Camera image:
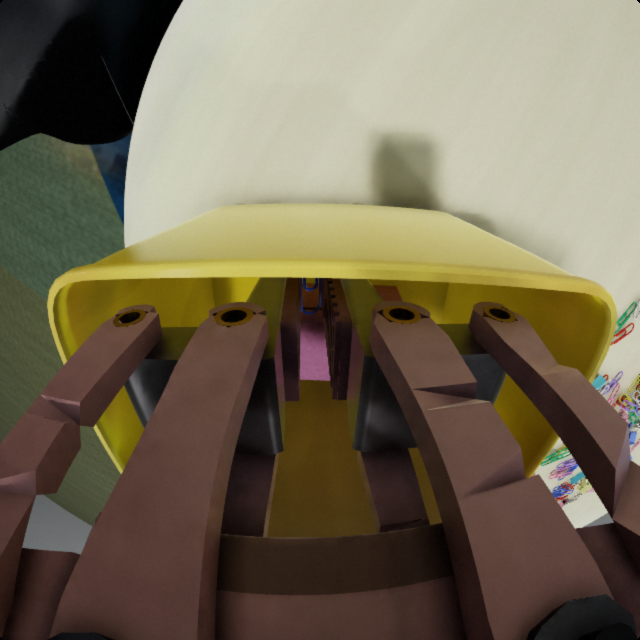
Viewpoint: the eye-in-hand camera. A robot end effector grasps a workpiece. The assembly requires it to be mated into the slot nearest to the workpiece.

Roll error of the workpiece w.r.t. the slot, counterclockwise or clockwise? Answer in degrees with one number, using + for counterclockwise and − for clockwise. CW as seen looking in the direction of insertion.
26

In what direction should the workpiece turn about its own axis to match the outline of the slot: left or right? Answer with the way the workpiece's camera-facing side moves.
left

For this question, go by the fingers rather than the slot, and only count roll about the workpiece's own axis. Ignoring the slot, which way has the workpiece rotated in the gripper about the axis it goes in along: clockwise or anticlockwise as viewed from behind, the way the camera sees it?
anticlockwise

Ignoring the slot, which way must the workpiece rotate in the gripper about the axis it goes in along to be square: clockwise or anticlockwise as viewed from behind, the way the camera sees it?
clockwise

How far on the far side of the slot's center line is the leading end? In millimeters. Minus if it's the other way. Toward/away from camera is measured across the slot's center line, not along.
-7

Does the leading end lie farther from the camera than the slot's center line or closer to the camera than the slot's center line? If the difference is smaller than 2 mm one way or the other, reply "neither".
closer
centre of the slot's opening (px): x=311, y=308
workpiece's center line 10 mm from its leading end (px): x=310, y=289
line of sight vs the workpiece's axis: 63 deg
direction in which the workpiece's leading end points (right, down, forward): [-0.01, 0.88, 0.47]
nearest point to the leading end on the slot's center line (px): x=311, y=305
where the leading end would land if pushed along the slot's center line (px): x=310, y=317
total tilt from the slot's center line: 0 deg
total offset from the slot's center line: 7 mm
